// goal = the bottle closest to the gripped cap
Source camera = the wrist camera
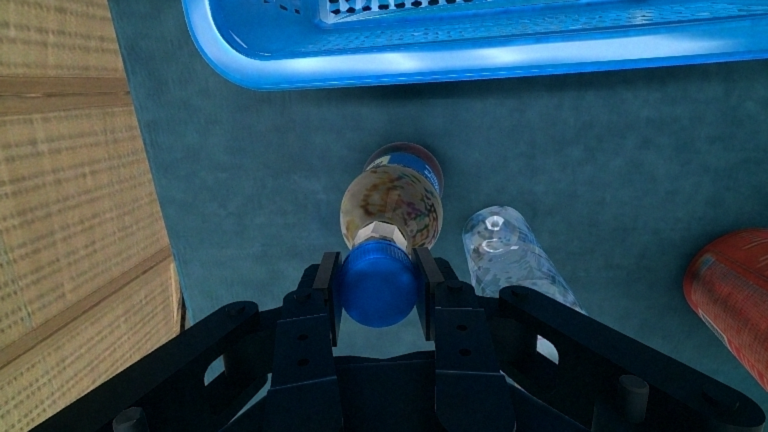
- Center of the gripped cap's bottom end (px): (377, 274)
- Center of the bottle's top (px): (376, 258)
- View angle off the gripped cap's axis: 23 degrees
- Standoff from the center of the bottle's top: 11.2 mm
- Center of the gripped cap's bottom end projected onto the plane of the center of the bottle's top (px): (381, 262)
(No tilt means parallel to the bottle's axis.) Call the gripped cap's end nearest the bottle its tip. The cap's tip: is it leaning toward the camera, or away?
away
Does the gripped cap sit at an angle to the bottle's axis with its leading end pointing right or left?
Left
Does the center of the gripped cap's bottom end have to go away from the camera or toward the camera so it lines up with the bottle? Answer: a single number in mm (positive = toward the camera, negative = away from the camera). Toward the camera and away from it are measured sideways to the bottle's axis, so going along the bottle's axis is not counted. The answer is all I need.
1.1
